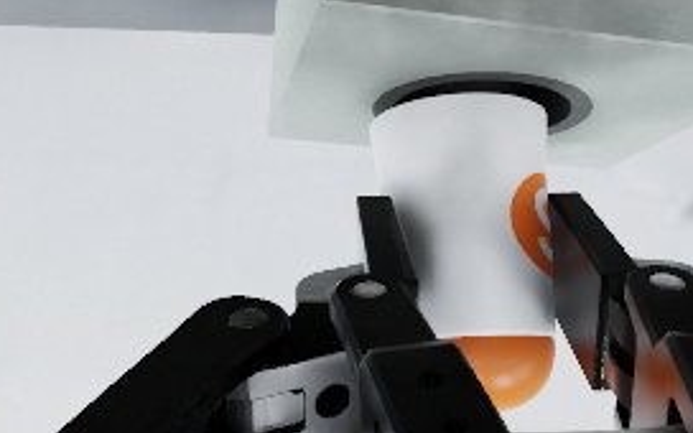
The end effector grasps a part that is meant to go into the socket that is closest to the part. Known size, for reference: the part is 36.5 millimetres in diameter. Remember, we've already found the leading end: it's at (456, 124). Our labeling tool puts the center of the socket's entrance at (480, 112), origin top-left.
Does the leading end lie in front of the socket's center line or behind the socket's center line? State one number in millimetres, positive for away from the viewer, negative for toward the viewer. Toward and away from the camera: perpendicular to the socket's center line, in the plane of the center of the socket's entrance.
-3

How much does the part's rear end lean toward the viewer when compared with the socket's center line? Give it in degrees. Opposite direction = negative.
1

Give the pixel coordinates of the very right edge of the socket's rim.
(571, 111)

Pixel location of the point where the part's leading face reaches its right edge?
(545, 117)

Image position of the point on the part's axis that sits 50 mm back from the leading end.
(478, 373)

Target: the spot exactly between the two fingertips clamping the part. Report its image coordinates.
(464, 238)

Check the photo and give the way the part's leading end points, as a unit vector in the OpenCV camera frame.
[-0.03, -0.95, 0.32]

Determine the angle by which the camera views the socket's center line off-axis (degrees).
71°

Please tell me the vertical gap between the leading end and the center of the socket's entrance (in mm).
4 mm

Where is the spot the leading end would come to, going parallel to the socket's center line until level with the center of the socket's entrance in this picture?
(456, 107)

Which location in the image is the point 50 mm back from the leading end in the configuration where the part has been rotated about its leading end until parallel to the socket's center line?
(457, 373)
